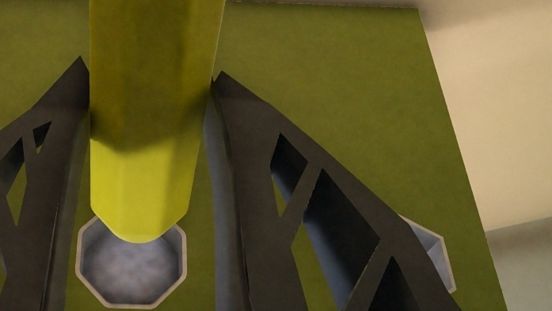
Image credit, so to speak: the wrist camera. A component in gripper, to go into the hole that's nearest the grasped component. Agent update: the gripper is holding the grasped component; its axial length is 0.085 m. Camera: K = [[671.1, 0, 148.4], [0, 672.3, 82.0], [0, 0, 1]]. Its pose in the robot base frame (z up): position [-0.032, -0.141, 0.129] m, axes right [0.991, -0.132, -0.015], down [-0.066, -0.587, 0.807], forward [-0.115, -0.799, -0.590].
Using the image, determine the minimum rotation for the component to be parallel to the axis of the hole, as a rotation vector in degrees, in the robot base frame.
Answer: [8, -1, 1]
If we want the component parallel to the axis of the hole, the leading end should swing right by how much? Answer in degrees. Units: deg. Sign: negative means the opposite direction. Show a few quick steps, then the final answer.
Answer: Leading end at (137, 214)
30 mm back along its center line: (147, 108)
If it were straight, that would be at (142, 129)
The difference has a component of 3.2 px right
At about 6.49 px/mm, that's 3.2 / 6.49 = 0.5 mm
Its tail end leans asin(0.5 / 30) = 1° that way, so its leading end points left
Final answer: 1
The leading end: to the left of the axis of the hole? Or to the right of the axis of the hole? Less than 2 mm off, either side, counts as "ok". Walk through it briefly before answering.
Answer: Leading end at (137, 214), hole at (131, 253)
Gap along the axis ≈ 19.5 mm
Pushed straight in, it lands at (135, 254)
Its miss has a component of 3.8 px right
Scale that way ≈ 4.73 px/mm
Offset = 3.8 / 4.73 = 0.8 mm
Final answer: ok
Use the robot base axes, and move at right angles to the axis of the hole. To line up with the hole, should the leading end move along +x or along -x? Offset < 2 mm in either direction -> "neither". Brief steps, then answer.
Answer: Move right ≈ -0.8 mm, along [0.99, -0.17, 0.02]
Move to the far side ≈ 0.2 mm, along [0.02, 0.00, -1.00]
x: -0.8 × 0.99 + 0.2 × 0.02 = -0.8 mm
Final answer: neither
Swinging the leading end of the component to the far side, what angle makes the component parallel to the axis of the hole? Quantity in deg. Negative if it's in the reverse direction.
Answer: 8
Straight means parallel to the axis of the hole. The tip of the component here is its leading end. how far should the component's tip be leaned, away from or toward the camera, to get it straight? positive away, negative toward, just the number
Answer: +8°
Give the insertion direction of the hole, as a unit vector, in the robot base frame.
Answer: [-0.17, -0.99, 0.00]
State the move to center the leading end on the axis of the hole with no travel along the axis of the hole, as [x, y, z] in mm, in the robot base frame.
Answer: [-0.8, 0.1, -0.3]
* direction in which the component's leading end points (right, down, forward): [-0.06, 0.69, 0.72]
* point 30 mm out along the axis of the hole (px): (134, 187)
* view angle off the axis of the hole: 22°
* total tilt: 8°
